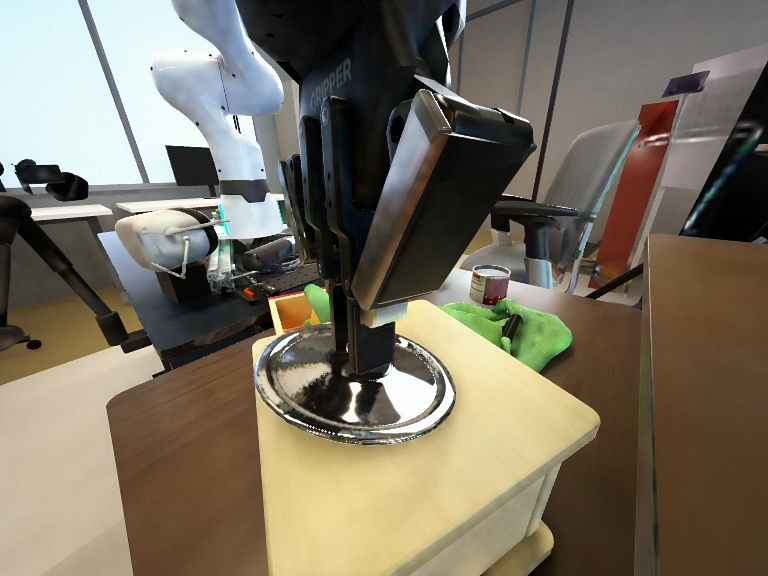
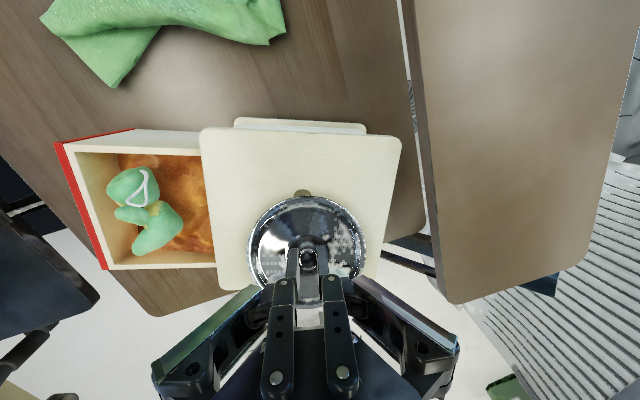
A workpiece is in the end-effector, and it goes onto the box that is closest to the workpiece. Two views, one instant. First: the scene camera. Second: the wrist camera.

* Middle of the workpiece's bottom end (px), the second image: [307, 253]
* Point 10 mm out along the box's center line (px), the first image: [393, 357]
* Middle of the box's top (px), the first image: [393, 371]
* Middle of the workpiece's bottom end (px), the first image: [359, 367]
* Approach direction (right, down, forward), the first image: [0.02, 0.92, 0.39]
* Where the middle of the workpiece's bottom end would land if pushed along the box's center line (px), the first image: [360, 388]
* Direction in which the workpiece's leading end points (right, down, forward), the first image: [-0.18, 0.95, 0.25]
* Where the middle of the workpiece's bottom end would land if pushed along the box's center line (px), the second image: [306, 243]
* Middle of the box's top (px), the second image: [302, 222]
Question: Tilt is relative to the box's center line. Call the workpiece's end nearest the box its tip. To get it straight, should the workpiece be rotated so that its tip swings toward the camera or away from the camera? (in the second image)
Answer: Toward the camera
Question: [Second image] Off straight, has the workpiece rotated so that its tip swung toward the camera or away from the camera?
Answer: Away from the camera
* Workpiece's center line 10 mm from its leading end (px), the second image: [307, 258]
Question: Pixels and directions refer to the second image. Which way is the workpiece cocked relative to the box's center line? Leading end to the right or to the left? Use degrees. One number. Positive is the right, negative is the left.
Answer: 0.6
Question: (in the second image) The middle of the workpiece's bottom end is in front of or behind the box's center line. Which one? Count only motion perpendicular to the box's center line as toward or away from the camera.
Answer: Behind
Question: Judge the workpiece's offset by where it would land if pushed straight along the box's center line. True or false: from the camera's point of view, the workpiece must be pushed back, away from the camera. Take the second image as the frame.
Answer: False
